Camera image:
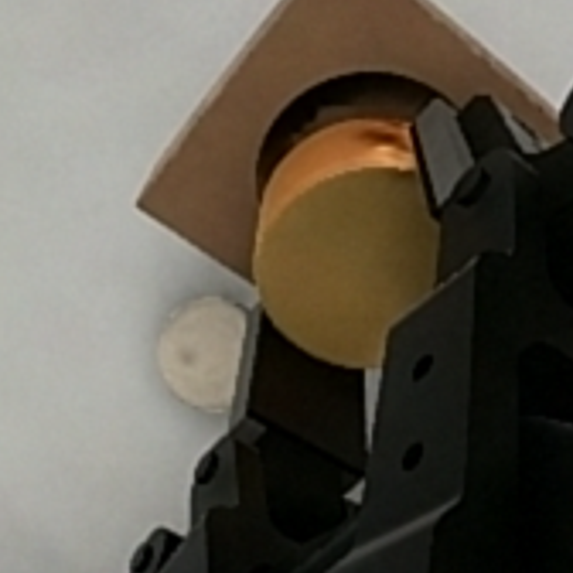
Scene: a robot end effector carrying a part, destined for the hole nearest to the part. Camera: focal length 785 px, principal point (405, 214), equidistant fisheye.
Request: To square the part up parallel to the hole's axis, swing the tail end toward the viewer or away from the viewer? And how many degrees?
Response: 0 deg
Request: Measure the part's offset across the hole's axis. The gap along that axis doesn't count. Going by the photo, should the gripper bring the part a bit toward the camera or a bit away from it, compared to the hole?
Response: A bit toward the camera, 7.3 mm.
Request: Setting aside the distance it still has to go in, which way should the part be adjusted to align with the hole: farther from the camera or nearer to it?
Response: Nearer
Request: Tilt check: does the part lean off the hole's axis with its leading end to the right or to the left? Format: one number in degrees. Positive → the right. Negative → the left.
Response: 0
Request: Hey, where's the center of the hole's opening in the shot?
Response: (370, 182)
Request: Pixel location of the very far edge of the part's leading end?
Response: (383, 315)
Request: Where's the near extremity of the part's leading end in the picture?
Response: (359, 118)
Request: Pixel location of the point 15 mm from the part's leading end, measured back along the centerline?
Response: (376, 264)
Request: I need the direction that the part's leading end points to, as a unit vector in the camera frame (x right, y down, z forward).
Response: [-0.09, -0.44, 0.89]
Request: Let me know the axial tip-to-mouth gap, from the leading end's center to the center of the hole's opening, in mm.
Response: 2.1 mm
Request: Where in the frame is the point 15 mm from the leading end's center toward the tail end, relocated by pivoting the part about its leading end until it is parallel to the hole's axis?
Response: (376, 264)
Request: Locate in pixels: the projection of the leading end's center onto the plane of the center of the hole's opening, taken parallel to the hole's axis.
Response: (371, 218)
